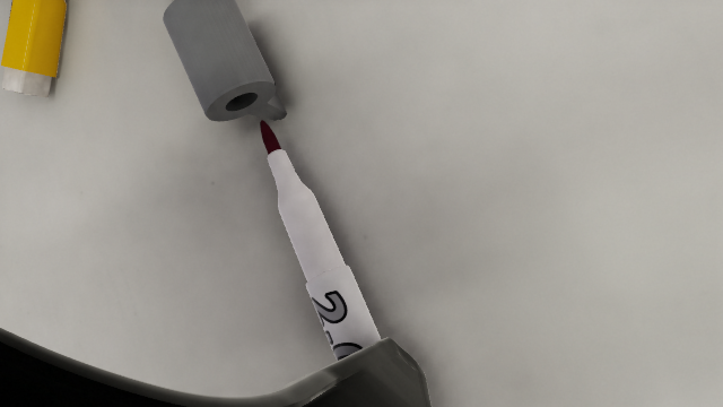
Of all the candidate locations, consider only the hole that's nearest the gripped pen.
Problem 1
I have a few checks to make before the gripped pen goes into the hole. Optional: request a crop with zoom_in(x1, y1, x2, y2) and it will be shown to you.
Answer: zoom_in(160, 10, 360, 210)
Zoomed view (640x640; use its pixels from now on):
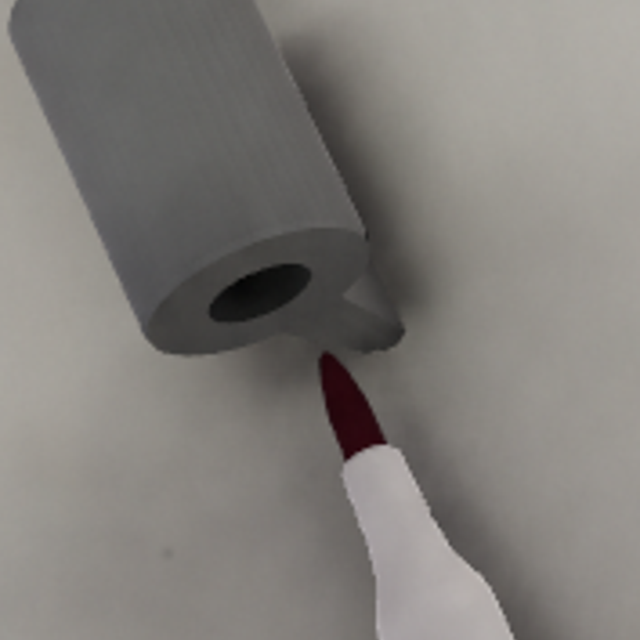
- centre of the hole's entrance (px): [260, 293]
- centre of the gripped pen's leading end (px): [323, 352]
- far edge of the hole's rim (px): [269, 312]
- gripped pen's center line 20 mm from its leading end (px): [425, 590]
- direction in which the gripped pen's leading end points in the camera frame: [-0.40, -0.88, 0.25]
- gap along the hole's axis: 5.9 mm
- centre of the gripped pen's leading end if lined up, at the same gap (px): [292, 363]
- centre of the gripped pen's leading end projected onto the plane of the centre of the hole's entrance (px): [291, 283]
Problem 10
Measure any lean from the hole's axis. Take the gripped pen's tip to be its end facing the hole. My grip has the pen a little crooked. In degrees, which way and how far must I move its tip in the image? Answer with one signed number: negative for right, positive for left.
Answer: 2°
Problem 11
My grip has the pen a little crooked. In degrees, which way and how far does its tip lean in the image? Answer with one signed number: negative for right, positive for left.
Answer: -2°
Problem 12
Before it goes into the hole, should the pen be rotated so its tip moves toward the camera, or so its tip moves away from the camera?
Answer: It should be rotated so its tip moves toward the camera.
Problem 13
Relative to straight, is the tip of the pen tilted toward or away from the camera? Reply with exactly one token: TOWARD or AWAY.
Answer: AWAY
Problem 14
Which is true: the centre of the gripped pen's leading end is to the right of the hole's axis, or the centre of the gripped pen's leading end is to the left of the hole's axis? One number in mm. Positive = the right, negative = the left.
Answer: 2.4
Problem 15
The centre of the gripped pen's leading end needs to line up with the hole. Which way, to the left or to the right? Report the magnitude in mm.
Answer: left, 2.4 mm
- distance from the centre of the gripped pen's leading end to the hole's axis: 2.5 mm
